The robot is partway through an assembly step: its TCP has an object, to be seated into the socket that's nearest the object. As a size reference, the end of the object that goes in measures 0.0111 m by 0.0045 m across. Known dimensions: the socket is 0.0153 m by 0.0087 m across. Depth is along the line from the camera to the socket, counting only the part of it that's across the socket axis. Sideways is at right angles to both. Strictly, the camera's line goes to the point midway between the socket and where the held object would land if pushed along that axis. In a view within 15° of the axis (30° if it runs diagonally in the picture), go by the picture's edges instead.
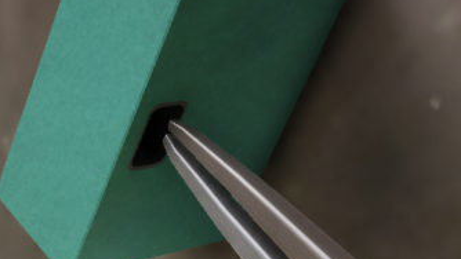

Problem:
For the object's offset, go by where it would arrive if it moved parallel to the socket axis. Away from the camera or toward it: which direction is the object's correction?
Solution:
Away from the camera.
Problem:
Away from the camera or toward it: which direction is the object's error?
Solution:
Toward the camera.
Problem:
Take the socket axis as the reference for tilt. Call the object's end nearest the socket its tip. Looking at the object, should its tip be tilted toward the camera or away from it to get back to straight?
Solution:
toward
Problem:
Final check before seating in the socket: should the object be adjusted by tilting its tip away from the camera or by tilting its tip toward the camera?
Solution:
It should be adjusted by tilting its tip 11° toward the camera.
